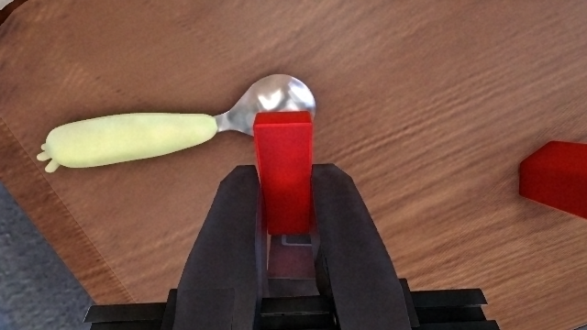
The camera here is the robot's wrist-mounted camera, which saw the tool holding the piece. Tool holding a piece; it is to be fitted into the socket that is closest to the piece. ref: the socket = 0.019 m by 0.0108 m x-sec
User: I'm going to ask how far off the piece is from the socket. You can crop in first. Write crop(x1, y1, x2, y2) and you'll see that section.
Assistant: crop(190, 90, 400, 300)
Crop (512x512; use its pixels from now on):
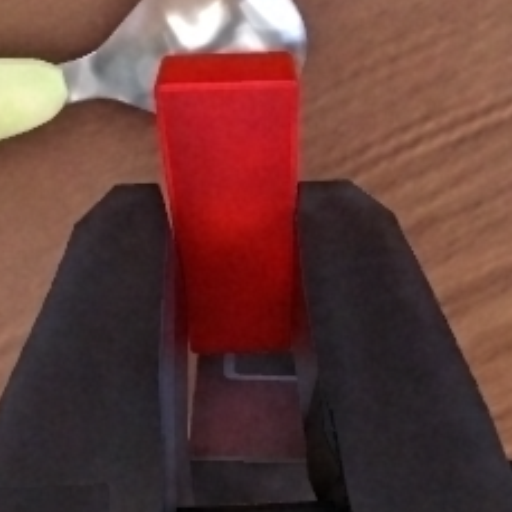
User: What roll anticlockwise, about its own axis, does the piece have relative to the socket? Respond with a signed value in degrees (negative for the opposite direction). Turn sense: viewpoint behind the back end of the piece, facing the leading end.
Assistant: 1
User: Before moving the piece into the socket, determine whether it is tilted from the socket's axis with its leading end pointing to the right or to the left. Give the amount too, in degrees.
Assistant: 4° right
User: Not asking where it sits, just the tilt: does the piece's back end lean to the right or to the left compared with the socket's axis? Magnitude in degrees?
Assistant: 4° left
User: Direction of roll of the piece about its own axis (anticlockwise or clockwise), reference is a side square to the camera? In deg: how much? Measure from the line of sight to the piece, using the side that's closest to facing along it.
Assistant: 2° clockwise
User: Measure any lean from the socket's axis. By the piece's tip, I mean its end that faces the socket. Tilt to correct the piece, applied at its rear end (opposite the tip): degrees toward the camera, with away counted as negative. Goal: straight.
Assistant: -8°
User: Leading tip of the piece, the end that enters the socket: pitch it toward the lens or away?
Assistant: Toward the lens
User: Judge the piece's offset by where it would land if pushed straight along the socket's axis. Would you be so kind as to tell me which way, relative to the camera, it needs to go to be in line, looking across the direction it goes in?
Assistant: Away from the camera
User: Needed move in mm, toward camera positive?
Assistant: -0.8 mm
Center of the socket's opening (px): (289, 351)
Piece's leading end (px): (241, 333)
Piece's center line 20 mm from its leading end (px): (236, 246)
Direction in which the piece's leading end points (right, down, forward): [0.02, 0.80, 0.60]
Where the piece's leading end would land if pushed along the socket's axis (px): (240, 349)
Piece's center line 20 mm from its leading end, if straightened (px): (247, 236)
